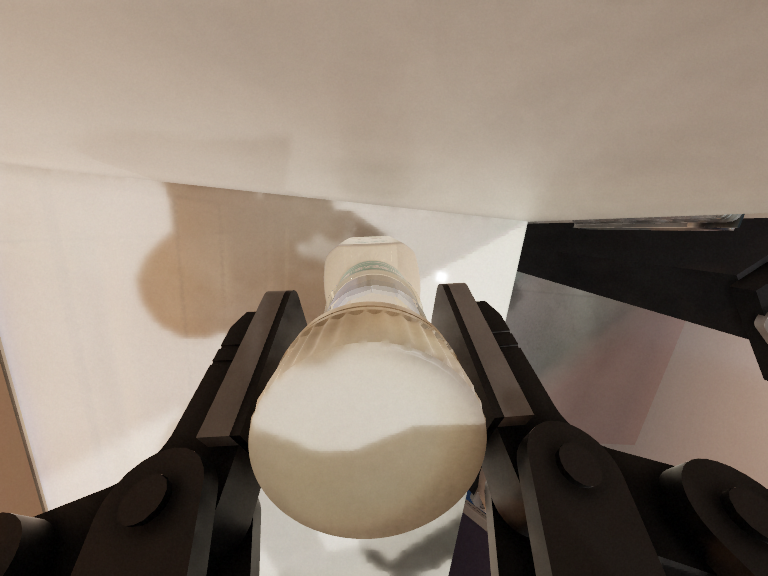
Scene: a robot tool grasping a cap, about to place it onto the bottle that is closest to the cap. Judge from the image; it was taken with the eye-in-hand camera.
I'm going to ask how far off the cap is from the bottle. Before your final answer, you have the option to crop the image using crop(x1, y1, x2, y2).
crop(240, 210, 540, 510)
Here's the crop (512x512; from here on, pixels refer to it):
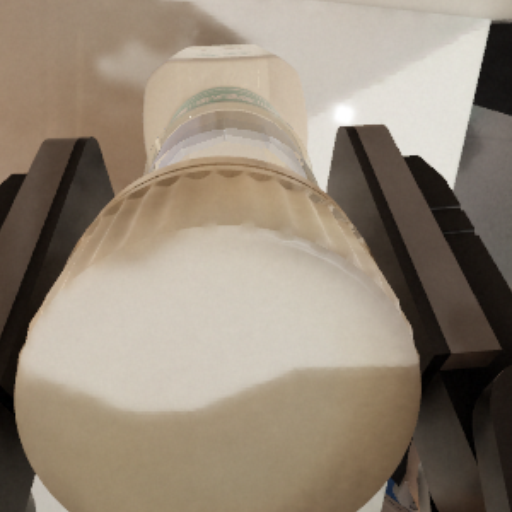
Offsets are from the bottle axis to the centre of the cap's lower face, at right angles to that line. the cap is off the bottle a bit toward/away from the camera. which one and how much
toward, 1.7 mm
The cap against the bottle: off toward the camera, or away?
toward the camera
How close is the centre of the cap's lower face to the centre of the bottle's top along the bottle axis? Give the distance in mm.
28.7 mm
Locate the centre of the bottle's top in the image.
(231, 218)
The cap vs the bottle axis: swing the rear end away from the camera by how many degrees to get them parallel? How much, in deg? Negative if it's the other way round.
1
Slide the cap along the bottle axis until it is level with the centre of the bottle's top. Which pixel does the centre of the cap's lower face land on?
(222, 211)
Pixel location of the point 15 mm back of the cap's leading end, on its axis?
(223, 381)
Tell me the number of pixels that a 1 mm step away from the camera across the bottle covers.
4.5
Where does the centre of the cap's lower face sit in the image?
(223, 296)
